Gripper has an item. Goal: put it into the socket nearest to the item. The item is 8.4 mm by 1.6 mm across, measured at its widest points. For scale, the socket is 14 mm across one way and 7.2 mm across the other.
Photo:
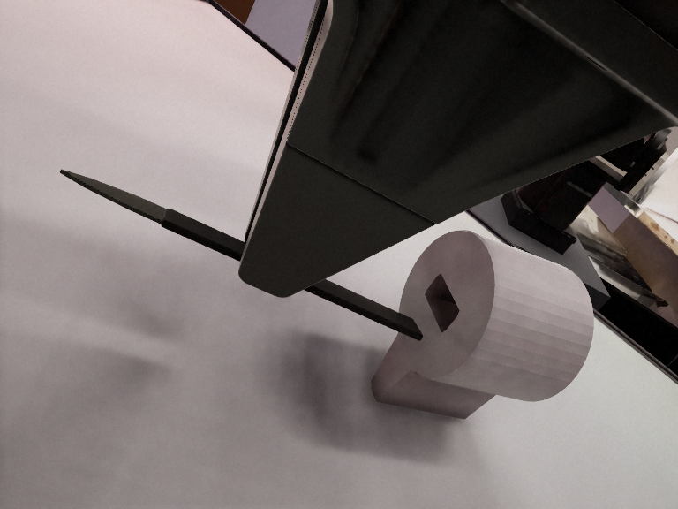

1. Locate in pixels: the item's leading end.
[417, 330]

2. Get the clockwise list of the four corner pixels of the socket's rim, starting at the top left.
[440, 271], [460, 312], [442, 334], [424, 293]

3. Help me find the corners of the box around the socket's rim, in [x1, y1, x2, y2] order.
[424, 271, 460, 334]

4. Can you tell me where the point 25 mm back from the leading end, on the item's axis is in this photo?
[321, 287]

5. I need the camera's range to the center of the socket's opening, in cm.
13.4 cm

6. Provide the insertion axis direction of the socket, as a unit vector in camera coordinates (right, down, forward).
[0.87, 0.27, 0.42]

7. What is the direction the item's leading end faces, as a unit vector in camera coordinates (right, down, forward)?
[0.86, 0.41, 0.30]

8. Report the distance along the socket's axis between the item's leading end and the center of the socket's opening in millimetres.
4.9 mm

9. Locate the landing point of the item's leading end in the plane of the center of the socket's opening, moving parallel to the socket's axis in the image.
[434, 334]

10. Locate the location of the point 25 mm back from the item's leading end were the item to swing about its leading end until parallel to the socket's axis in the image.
[320, 303]

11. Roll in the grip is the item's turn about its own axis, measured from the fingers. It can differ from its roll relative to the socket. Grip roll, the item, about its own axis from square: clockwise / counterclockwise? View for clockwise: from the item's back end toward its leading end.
counterclockwise

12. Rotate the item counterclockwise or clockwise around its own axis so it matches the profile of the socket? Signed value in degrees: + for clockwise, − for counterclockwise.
14.8

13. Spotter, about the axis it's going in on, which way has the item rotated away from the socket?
Counterclockwise

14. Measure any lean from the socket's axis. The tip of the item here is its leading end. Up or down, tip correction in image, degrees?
Up 7.9°

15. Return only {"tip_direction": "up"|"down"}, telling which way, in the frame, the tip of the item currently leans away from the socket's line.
{"tip_direction": "down"}

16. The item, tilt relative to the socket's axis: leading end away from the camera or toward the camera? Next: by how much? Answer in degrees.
toward, 6.4 degrees

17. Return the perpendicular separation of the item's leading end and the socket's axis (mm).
7.7 mm
